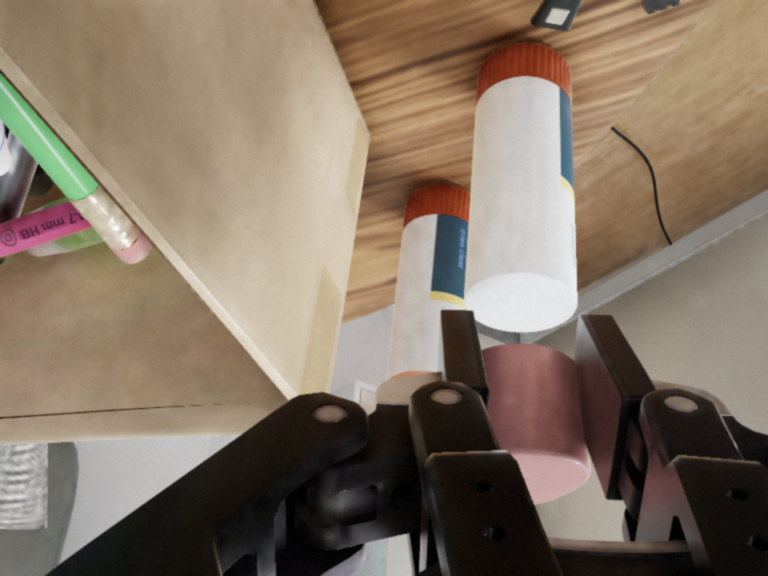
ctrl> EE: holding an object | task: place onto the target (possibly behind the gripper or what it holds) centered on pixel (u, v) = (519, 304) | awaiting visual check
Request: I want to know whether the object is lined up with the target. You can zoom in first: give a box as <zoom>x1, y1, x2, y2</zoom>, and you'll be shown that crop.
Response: <zoom>350, 230, 670, 550</zoom>
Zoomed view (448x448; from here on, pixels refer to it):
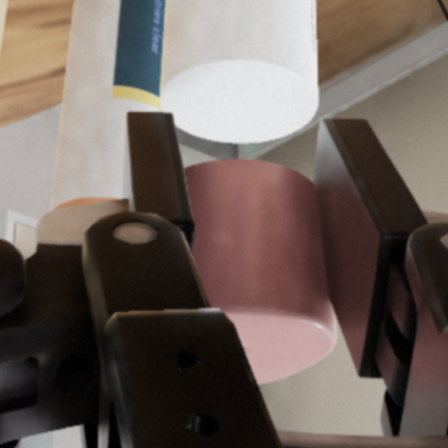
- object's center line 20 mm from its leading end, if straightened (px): [232, 325]
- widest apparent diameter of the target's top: 158 px
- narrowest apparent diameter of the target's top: 84 px
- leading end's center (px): [234, 206]
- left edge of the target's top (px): [158, 102]
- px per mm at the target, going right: 5.9
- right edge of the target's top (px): [318, 106]

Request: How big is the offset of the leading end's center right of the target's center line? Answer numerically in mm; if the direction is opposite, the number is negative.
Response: 0
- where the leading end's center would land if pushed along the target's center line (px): [236, 95]
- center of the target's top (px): [237, 104]

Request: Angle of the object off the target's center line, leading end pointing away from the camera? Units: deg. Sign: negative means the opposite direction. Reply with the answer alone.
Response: 4

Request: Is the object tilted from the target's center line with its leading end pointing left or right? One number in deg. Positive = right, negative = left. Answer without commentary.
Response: -3
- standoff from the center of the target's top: 21 mm
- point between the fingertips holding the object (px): [239, 171]

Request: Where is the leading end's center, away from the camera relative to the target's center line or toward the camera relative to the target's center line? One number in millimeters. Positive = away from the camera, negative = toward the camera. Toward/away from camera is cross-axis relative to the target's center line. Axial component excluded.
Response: -3

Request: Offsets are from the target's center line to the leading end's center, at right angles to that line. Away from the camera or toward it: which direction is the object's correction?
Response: Away from the camera.
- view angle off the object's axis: 59 degrees
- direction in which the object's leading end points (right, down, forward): [0.07, -0.79, 0.61]
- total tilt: 5 degrees
